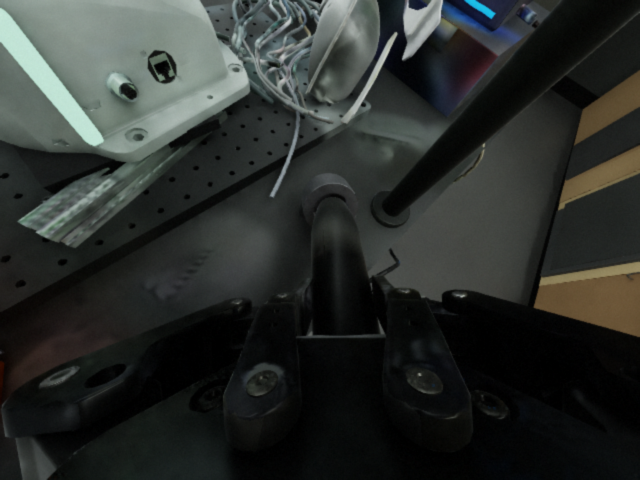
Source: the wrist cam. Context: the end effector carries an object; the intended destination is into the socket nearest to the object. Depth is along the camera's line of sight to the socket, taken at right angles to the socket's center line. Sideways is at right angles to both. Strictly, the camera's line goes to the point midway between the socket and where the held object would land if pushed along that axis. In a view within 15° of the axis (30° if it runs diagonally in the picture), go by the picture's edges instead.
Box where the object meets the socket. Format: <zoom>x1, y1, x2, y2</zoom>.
<zoom>230, 170, 470, 410</zoom>
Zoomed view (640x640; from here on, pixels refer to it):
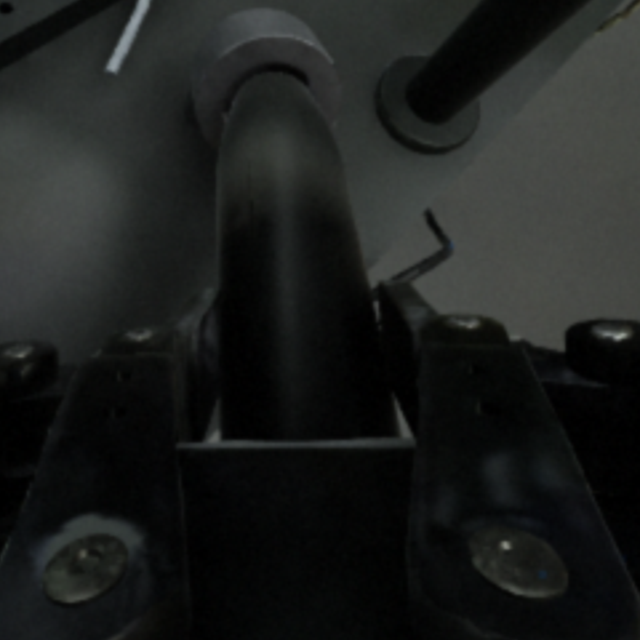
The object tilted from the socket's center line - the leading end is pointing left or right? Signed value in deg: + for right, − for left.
10.1
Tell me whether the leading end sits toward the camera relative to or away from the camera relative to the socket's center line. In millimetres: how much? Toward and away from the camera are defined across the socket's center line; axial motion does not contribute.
Toward, 5.7 mm
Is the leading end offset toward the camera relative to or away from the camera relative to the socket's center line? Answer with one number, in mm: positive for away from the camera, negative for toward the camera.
-5.7
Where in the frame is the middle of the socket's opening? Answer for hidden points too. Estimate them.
[269, 107]
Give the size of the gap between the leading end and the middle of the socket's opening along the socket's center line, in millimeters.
4.7 mm
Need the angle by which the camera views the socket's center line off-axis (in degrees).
29.8 degrees
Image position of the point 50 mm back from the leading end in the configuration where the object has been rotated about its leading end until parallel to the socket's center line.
[304, 183]
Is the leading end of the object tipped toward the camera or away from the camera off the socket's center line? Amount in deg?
Toward, 13.3 degrees
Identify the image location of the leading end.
[271, 98]
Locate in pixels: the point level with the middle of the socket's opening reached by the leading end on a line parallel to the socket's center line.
[268, 92]
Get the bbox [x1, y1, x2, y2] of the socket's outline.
[222, 62, 316, 147]
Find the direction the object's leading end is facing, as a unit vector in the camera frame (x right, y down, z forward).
[-0.04, -0.79, 0.61]
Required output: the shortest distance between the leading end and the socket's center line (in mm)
5.9 mm
